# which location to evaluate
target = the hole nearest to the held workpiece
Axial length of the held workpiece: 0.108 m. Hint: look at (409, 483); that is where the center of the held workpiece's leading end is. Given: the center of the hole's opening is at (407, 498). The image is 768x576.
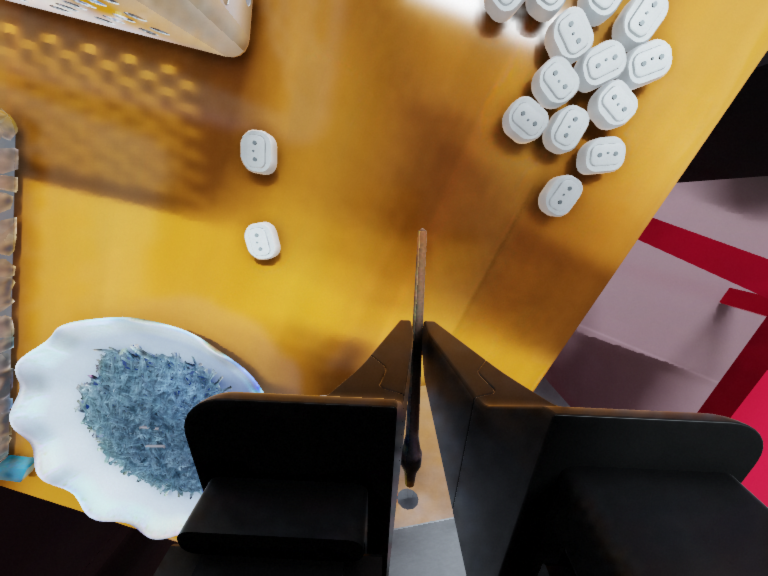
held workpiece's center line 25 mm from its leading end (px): (412, 432)
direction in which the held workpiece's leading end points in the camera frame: [-0.03, 0.98, 0.20]
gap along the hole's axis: 11.5 mm
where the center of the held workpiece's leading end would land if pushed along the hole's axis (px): (408, 503)
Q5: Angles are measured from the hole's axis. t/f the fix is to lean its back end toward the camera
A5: true
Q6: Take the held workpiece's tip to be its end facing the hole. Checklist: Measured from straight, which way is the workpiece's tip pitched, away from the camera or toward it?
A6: The tip is pitched 4.4° toward the camera.
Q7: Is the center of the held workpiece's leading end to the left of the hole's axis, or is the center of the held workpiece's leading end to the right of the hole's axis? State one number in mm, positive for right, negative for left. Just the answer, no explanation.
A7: +0.3
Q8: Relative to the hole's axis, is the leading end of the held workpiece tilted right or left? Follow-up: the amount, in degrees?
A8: 1.1 deg right
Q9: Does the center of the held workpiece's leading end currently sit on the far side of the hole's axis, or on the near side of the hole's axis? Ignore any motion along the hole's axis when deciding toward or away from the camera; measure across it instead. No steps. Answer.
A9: near side
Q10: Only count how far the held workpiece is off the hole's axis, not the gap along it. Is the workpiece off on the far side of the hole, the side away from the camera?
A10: No
